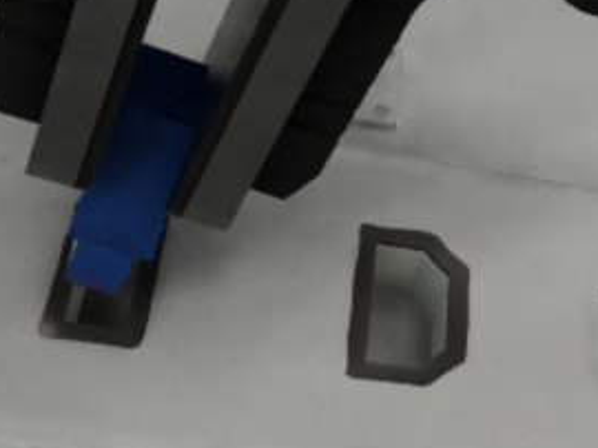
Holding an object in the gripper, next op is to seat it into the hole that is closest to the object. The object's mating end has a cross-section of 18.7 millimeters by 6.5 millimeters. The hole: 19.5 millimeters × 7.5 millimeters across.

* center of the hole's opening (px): [110, 259]
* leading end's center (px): [106, 226]
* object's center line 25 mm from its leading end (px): [161, 91]
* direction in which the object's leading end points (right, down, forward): [-0.41, 0.62, 0.67]
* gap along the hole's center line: 3.9 mm
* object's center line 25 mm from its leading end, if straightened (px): [107, 84]
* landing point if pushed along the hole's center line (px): [106, 245]

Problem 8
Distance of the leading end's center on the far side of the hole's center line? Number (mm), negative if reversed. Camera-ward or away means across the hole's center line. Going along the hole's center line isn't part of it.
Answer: 2.0

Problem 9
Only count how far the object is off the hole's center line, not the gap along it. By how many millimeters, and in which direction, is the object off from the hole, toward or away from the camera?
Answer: 2.0 mm away from the camera

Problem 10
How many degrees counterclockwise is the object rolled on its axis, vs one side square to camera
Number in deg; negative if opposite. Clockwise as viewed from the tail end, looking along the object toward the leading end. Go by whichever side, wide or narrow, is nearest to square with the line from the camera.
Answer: 6

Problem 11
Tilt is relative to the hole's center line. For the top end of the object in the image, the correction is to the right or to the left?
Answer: left

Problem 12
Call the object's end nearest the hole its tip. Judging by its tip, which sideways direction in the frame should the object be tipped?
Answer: Right

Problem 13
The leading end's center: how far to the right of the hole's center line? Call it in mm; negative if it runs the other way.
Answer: -0.6
